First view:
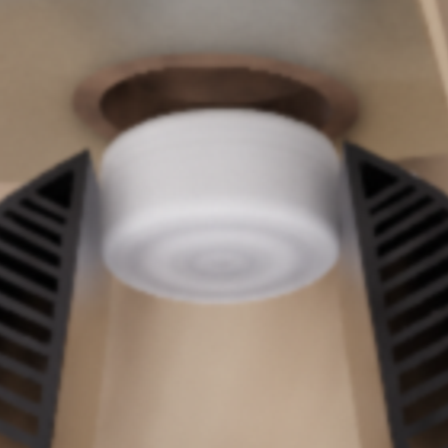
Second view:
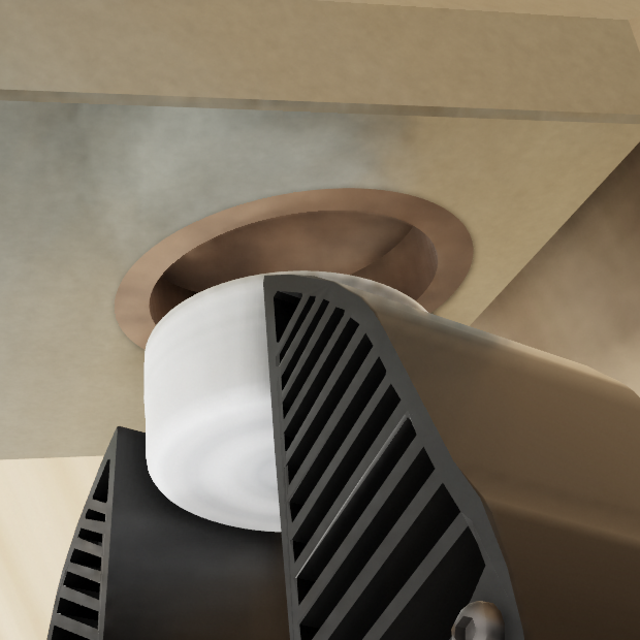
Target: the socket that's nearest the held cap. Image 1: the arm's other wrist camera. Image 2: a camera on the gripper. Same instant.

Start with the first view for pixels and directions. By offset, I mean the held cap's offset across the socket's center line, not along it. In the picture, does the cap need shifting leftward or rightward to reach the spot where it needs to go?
It needs shifting leftward.
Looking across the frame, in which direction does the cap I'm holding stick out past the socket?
To the right.
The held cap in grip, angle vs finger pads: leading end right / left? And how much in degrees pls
0 deg
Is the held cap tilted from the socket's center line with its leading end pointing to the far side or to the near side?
Far side
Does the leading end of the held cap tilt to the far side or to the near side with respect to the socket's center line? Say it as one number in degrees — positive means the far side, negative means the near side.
11
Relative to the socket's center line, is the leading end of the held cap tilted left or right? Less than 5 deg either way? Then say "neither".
neither
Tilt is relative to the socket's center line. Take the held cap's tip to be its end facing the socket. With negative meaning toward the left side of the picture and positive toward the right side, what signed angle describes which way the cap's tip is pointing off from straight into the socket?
-3°
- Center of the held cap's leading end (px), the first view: (219,170)
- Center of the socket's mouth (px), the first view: (215,113)
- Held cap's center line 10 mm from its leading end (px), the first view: (220,238)
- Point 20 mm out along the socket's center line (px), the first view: (209,253)
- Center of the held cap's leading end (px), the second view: (292,359)
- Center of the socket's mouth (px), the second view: (293,290)
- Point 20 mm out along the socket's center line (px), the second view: (324,459)
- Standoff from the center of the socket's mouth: 9.2 mm
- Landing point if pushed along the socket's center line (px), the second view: (278,283)
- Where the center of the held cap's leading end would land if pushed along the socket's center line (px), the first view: (222,106)
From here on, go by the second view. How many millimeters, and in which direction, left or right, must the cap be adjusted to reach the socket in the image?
1.4 mm, right
